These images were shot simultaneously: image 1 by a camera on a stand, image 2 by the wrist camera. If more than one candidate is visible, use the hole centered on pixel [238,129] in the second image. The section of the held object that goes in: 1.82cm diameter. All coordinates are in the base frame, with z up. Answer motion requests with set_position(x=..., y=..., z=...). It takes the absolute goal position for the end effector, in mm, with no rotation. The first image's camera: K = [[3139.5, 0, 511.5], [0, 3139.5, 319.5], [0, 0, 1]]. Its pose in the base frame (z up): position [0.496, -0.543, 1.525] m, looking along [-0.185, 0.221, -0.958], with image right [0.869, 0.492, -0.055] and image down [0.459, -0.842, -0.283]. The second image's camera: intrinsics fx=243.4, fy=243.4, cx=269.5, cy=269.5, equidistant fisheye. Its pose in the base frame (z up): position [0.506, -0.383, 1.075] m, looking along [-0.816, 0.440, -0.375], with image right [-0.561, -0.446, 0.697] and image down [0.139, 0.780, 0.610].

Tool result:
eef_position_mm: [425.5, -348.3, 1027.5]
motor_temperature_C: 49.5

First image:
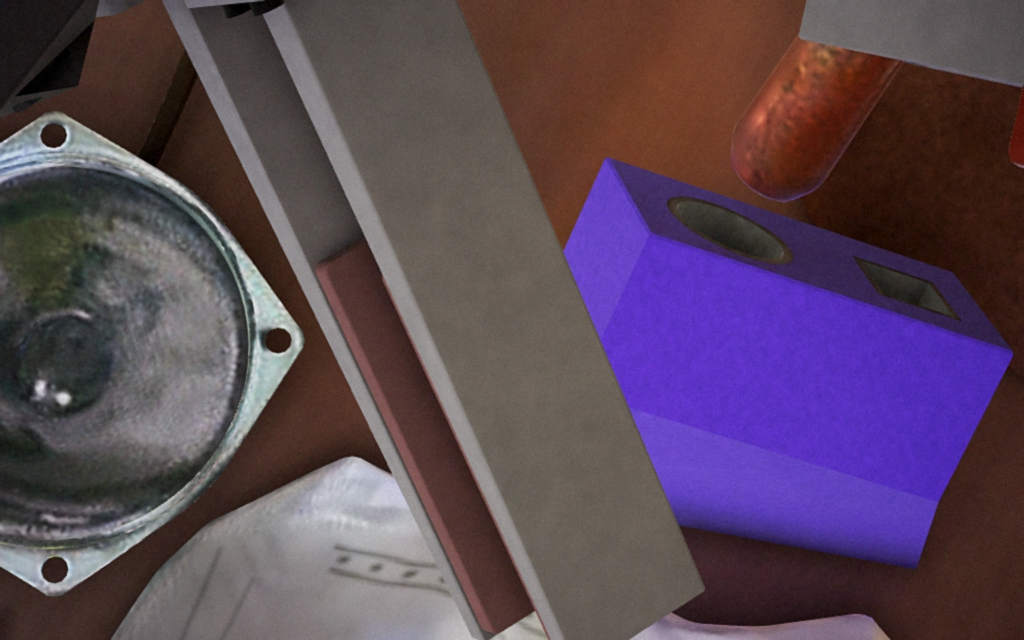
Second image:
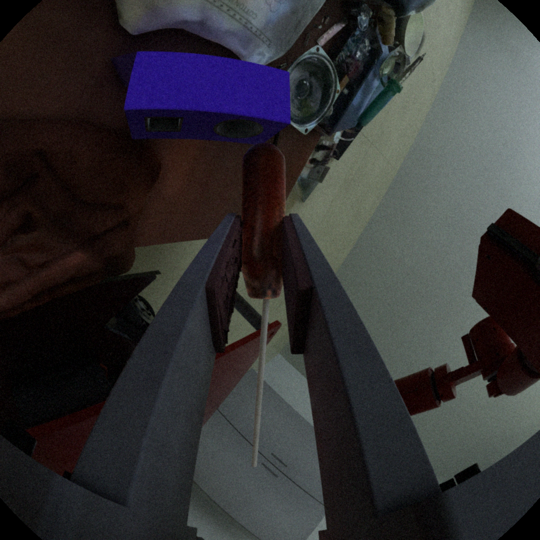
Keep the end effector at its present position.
set_position(x=425.5, y=-348.3, z=1027.5)
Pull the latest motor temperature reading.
49.5 C
